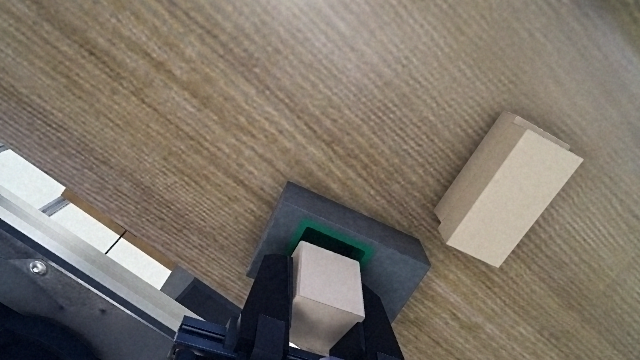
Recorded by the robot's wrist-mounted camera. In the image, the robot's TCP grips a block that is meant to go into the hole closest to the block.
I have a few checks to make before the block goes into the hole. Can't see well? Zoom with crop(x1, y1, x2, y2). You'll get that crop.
crop(220, 160, 420, 360)
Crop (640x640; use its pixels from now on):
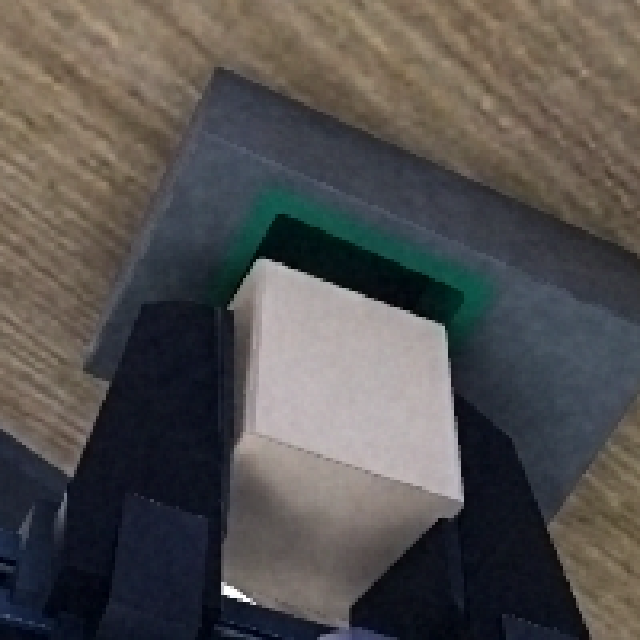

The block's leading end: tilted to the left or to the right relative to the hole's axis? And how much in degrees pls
0°

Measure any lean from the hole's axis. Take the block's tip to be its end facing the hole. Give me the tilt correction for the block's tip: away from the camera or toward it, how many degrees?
Away from the camera, 13°

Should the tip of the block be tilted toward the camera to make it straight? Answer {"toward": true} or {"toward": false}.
{"toward": false}

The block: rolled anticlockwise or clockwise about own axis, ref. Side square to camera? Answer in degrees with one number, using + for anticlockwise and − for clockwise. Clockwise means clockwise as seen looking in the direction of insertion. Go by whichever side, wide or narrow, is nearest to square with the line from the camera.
-26

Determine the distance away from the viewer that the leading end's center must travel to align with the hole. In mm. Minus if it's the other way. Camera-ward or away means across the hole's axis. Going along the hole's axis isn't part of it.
-0.1
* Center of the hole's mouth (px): [328, 332]
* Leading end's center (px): [309, 355]
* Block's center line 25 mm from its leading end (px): [307, 502]
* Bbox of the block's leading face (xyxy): [176, 254, 449, 445]
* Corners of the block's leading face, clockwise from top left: [259, 254], [449, 325], [354, 445], [176, 385]
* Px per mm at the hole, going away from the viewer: 5.7
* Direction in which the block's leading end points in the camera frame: [0.01, -0.55, 0.83]
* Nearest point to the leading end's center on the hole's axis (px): [328, 355]
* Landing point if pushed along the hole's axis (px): [310, 332]
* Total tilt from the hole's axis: 13°
